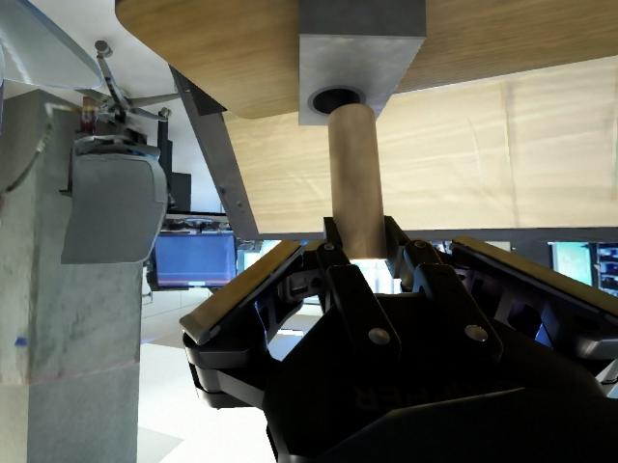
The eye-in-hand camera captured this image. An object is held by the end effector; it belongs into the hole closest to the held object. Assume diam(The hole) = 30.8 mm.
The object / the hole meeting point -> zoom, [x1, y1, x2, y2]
[270, 70, 530, 330]
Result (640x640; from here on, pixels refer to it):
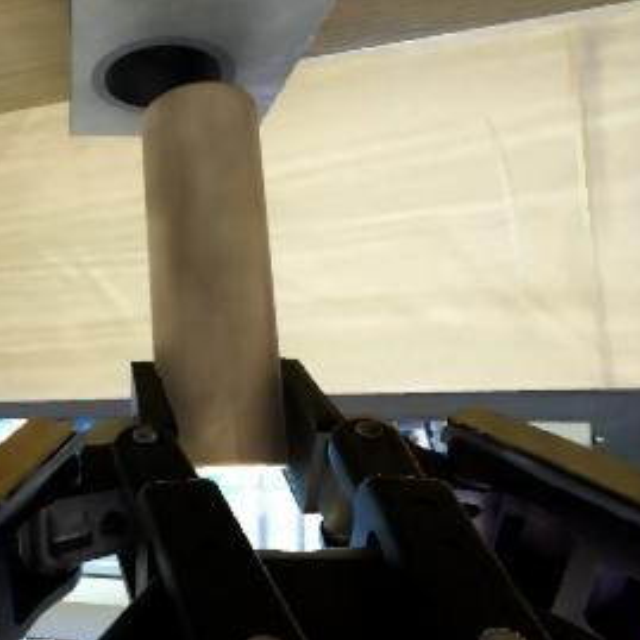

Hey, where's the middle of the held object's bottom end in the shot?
[198, 117]

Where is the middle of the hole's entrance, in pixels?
[162, 79]

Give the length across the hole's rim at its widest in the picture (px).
118

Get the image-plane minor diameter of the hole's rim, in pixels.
63

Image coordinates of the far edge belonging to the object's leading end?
[197, 148]

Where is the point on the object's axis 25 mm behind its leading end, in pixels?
[204, 208]

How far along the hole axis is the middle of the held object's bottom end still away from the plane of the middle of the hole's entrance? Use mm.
13 mm

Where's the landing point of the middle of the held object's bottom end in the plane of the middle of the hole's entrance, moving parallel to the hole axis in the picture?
[197, 68]

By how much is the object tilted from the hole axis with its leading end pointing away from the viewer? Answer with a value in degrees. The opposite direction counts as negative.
+6

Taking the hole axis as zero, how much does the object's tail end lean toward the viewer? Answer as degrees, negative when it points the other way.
+6

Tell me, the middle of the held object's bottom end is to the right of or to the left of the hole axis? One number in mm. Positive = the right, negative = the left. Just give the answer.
+9

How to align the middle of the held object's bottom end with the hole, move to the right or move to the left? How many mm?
9 mm left

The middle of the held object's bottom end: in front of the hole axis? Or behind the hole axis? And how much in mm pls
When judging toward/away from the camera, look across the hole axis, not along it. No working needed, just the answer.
4 mm in front

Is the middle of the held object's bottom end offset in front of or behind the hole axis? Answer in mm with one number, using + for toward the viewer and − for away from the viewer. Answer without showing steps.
+4
